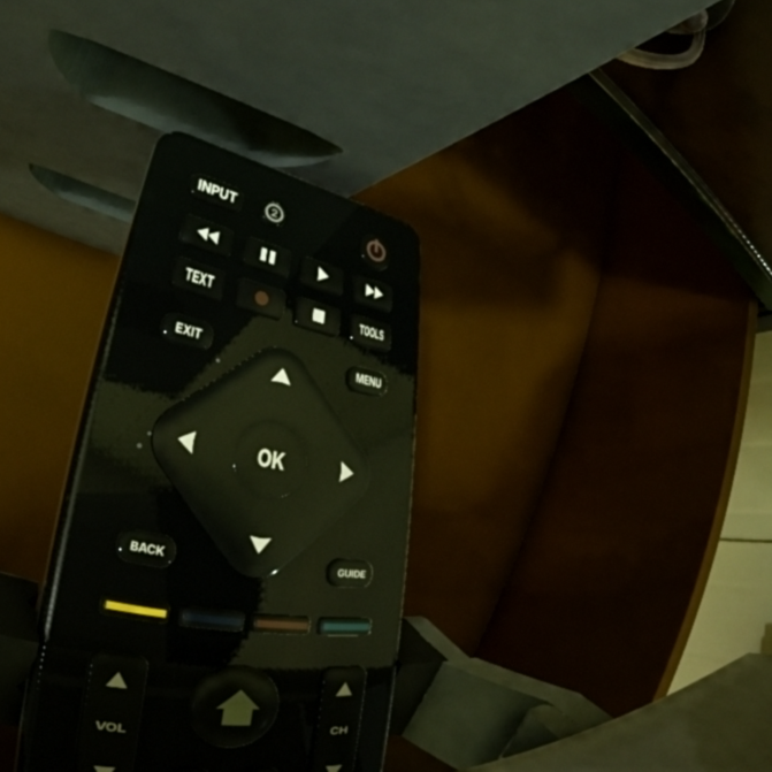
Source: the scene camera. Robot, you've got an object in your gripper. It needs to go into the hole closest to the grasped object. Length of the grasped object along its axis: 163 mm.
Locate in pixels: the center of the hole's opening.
x=186, y=112
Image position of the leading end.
x=279, y=200
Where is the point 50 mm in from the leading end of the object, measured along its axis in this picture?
x=242, y=459
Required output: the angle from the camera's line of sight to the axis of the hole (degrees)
63°
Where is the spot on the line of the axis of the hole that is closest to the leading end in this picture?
x=174, y=149
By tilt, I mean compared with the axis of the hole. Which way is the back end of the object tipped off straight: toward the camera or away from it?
The back end is tipped toward the camera.
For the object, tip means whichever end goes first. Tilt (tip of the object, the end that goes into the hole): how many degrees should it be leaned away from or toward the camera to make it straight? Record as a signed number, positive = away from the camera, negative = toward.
-12°
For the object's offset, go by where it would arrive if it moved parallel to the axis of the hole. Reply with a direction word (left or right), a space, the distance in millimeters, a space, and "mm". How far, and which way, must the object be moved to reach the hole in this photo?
left 21 mm
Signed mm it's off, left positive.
-21 mm
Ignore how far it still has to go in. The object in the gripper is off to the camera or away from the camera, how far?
Away from the camera, 10 mm.
